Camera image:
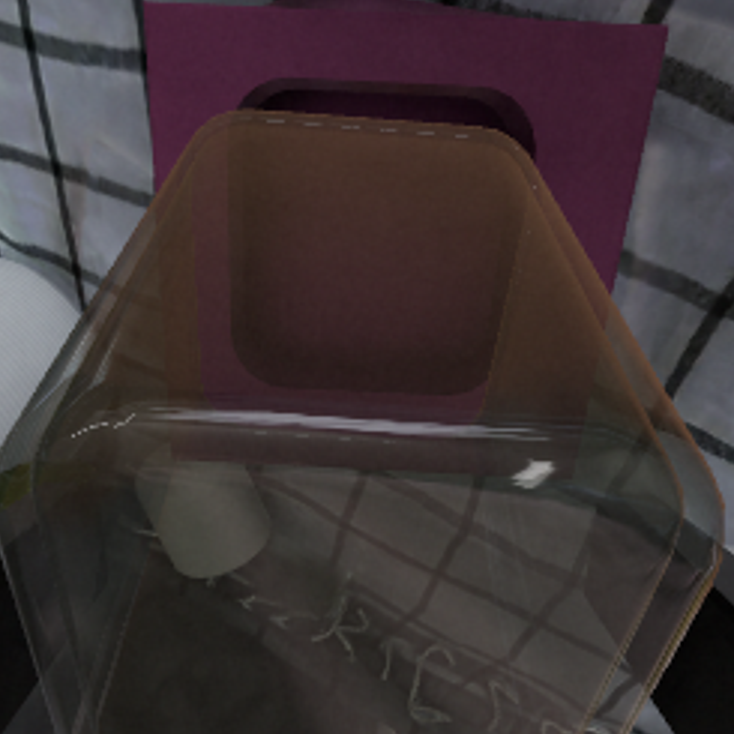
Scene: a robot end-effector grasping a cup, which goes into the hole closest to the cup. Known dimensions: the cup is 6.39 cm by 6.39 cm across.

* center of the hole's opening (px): (374, 251)
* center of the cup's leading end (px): (350, 302)
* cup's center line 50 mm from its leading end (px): (346, 440)
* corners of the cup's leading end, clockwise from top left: (174, 102), (555, 131), (480, 450), (195, 429)
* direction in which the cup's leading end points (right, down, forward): [0.03, -0.61, 0.79]
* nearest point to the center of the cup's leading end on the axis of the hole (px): (380, 271)
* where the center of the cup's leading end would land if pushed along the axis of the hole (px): (349, 276)
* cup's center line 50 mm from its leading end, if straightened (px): (350, 370)
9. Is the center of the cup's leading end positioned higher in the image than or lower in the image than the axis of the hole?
lower
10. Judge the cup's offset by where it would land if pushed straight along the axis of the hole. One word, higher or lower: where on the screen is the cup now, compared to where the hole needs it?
lower
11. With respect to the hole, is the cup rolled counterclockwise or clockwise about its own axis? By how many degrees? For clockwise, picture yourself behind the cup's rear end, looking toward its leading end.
clockwise, 1.4 degrees
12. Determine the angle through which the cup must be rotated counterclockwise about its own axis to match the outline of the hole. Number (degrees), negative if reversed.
+1.4
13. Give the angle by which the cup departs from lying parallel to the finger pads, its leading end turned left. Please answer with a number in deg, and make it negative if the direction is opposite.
-0.2
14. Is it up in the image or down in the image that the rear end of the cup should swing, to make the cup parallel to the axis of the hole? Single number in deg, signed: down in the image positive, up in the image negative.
-11.7
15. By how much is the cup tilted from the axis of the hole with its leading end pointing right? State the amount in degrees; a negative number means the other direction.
+0.5
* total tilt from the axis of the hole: 11.7 degrees
